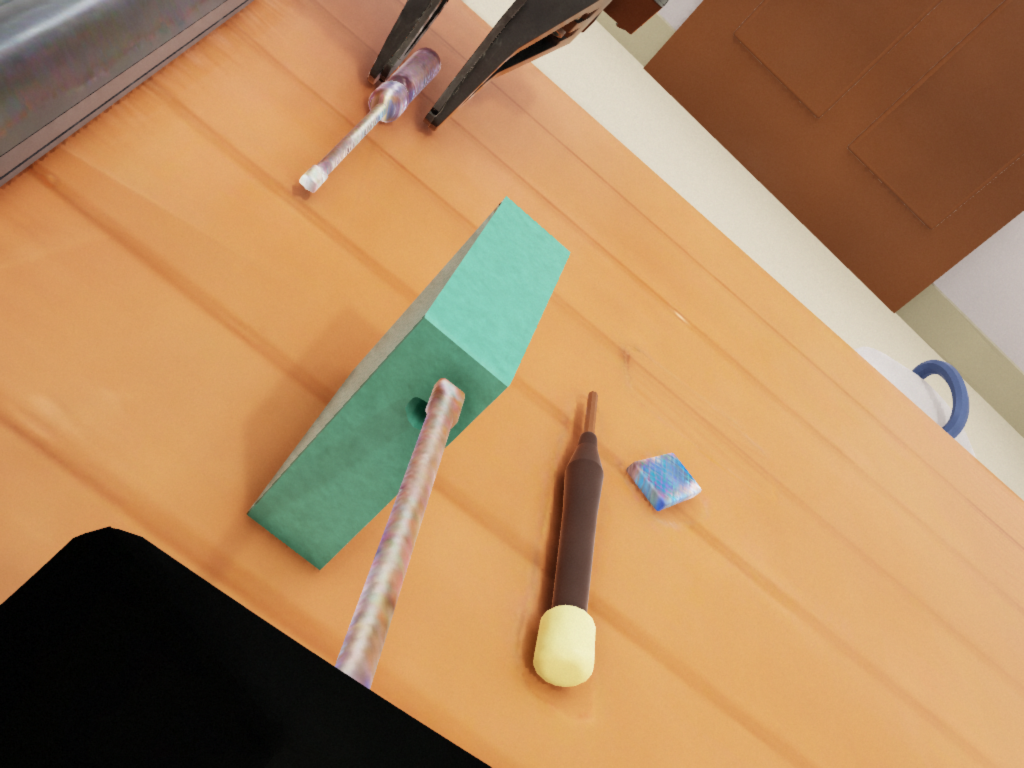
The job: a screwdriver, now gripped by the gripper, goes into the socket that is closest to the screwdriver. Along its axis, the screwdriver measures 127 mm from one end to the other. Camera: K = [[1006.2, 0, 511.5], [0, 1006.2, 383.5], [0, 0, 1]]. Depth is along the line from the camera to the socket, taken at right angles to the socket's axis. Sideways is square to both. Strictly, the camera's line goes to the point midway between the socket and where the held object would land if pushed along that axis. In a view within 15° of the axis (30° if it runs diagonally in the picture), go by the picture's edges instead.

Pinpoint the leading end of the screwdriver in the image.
(450, 389)

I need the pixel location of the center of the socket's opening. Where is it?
(423, 416)

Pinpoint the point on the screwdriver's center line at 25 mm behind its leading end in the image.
(424, 465)

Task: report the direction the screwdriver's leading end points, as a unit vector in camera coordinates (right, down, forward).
[0.09, -0.42, 0.90]

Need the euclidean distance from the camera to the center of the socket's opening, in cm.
17.3 cm

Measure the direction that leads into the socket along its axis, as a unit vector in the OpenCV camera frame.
[0.22, -0.49, 0.84]

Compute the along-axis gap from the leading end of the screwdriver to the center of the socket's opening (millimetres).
3.7 mm

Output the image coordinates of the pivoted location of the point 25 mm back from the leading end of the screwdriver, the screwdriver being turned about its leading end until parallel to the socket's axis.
(401, 477)

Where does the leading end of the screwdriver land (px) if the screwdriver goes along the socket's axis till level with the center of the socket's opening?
(456, 378)

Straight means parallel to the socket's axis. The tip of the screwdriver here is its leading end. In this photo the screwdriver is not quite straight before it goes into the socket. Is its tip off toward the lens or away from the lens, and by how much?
Away from the lens, 8°

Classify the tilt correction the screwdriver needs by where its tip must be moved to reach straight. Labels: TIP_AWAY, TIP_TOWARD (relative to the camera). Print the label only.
TIP_TOWARD

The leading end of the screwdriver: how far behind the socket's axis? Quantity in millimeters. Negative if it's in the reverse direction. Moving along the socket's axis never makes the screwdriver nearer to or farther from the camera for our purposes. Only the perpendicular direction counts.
-10.2

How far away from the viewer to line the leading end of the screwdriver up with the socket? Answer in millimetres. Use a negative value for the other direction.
+10.2

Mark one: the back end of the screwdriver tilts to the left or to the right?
right

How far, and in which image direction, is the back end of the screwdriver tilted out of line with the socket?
5° to the right

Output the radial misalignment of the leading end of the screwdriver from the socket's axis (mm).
10.3 mm
